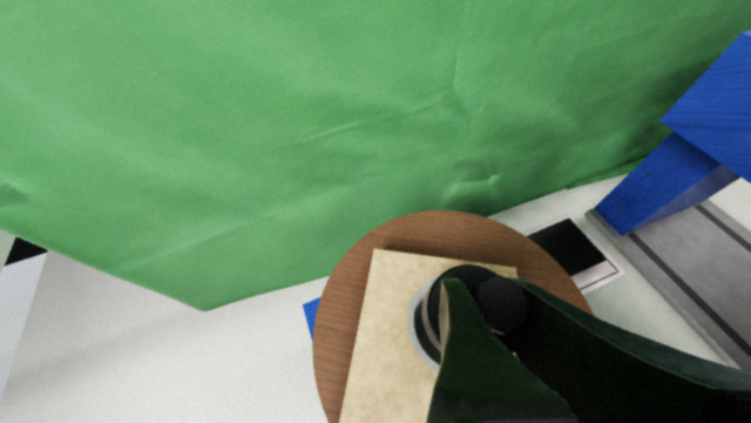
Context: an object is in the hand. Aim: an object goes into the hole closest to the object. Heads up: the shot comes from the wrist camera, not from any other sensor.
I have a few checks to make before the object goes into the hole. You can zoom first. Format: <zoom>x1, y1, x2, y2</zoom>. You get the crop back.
<zoom>360, 210, 570, 420</zoom>
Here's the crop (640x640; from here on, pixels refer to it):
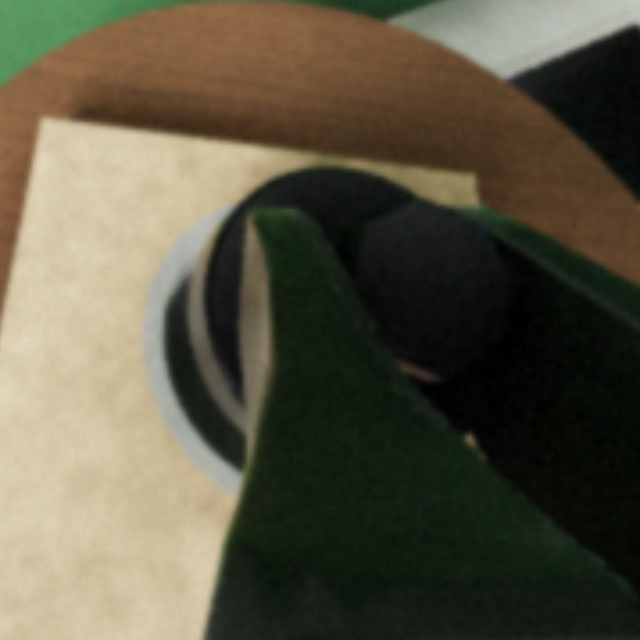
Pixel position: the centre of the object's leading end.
[318, 321]
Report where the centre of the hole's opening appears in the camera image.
[295, 343]
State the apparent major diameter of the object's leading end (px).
293
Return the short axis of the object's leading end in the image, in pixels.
251
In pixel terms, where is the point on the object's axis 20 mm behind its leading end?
[361, 305]
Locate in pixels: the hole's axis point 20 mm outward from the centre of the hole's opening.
[318, 314]
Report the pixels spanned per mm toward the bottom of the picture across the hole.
6.5
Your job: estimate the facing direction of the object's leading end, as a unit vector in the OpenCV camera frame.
[-0.02, 0.44, 0.90]
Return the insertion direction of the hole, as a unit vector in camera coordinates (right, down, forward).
[0.08, 0.54, 0.84]
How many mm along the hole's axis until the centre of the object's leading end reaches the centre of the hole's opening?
7 mm
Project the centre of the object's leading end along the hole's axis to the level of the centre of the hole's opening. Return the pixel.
[310, 330]
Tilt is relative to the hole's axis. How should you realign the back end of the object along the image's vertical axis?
Tilt it up
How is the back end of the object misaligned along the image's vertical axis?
Tilted down
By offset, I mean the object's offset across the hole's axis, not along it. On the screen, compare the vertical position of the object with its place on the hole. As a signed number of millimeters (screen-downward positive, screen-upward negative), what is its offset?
-2 mm
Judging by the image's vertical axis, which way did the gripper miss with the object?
Up
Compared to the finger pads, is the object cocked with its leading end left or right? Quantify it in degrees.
0 deg
